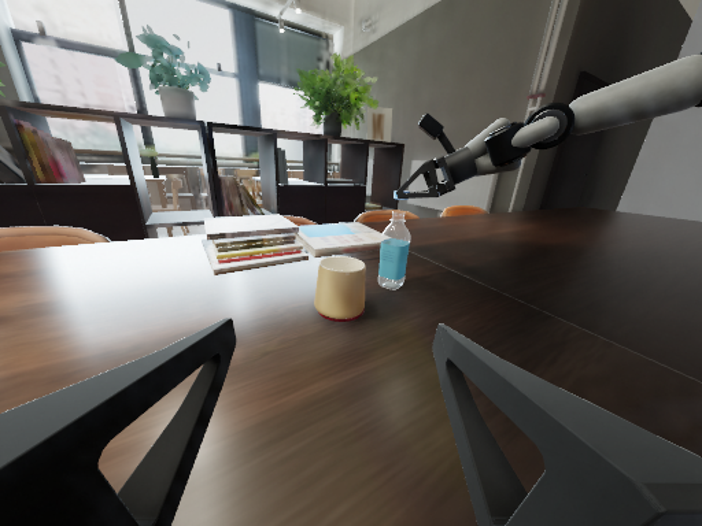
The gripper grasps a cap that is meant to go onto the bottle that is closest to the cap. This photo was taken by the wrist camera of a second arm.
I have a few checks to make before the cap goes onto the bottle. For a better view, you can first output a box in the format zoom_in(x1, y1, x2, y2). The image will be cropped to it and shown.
zoom_in(330, 120, 470, 260)
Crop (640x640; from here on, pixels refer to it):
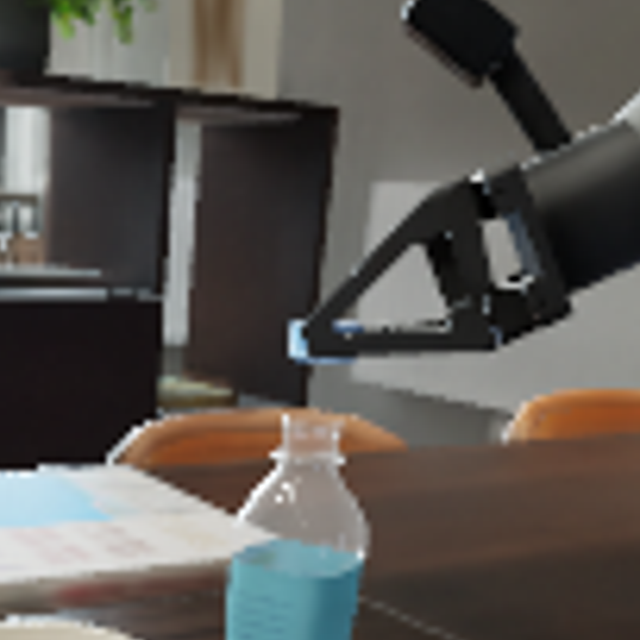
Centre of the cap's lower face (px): (323, 358)
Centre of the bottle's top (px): (312, 421)
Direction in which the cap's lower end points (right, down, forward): [-0.04, 0.94, 0.34]

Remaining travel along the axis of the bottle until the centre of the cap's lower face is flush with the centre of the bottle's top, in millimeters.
Hard to tell at this size: about 0 to 41 mm. A closer look would settle it.
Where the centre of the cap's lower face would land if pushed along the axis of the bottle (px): (317, 419)

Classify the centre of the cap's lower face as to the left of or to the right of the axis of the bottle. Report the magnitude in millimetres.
Hard to tell from this view: probably between 3 mm left and 9 mm right. A closer look or another angle would help.

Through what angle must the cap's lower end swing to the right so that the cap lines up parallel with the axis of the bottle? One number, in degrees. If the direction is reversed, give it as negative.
0

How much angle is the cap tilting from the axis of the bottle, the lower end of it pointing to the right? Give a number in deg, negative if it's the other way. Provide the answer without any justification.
0
